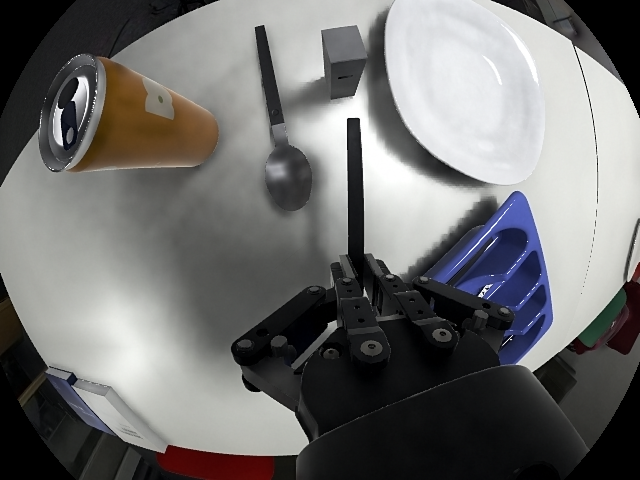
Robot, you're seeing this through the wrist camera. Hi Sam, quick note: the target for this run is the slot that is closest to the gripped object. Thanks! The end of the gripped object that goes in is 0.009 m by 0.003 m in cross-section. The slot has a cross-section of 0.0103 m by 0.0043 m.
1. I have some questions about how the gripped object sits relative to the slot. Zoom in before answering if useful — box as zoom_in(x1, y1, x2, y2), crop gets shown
zoom_in(280, 50, 390, 160)
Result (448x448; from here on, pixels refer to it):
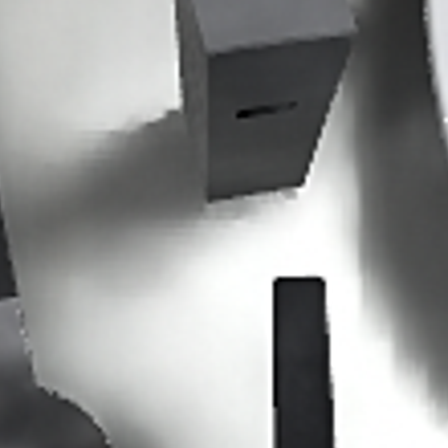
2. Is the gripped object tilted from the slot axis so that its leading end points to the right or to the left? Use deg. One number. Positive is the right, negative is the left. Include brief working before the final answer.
Leading end at (298, 276)
20 mm back along its center line: (303, 395)
If it were straight, that would be at (325, 394)
The difference has a component of 21.6 px to the left
At about 6.22 px/mm, that's 21.6 / 6.22 = 3.5 mm
Its tail end leans asin(3.5 / 20) = 10° that way, so its leading end points to the right
Answer: 10
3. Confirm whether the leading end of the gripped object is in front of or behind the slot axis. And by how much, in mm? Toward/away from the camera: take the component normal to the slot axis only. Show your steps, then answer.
Leading end at (298, 276), slot at (266, 110)
Gap along the axis ≈ 32.4 mm
Pushed straight in, it lands at (253, 98)
Its miss has a component of 13.7 px toward the viewer
Scale that way ≈ 2.03 px/mm
Offset = 13.7 / 2.03 = 6.7 mm
Answer: In front, 6.7 mm
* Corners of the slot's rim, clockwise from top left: (236, 110), (296, 100), (294, 109), (236, 119)
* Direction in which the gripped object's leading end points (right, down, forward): [-0.03, -0.96, -0.26]
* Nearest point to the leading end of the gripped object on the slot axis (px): (309, 281)
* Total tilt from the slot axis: 11 deg
